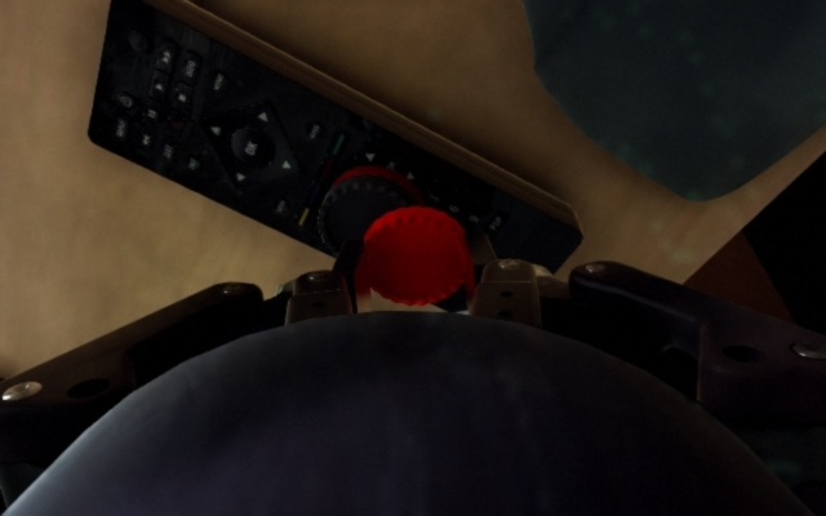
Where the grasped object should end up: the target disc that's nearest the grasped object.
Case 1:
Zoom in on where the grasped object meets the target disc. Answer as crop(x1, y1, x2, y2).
crop(200, 20, 560, 380)
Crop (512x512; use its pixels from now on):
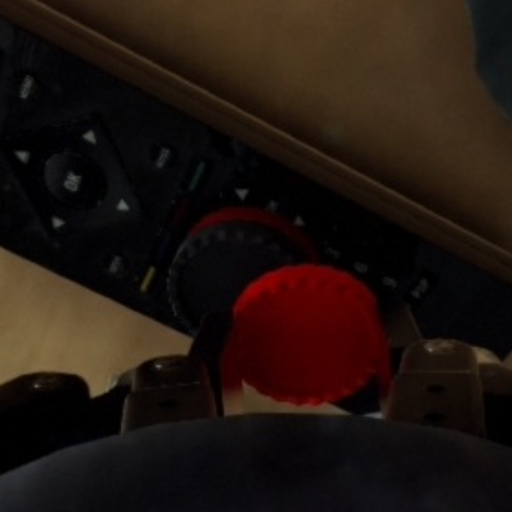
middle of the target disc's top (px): (239, 296)
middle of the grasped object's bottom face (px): (306, 328)
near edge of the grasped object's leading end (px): (325, 264)
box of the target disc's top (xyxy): [167, 232, 313, 355]
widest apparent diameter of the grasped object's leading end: 154 px
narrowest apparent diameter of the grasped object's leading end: 124 px
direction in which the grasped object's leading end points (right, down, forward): [-0.02, -0.59, 0.81]
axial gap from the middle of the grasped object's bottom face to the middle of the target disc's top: 7.9 mm
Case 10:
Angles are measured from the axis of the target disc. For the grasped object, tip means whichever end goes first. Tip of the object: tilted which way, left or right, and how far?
8° to the left
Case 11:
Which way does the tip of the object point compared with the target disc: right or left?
Left
